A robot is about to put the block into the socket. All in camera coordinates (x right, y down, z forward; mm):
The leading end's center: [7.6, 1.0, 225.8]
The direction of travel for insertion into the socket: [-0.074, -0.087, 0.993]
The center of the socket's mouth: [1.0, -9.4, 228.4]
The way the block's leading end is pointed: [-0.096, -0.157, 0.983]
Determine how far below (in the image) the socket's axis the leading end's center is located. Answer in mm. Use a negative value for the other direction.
+10.2

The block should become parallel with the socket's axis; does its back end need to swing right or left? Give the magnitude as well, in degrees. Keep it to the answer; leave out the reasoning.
1° left

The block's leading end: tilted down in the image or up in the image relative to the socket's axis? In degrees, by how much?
4° up

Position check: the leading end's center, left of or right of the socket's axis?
Right
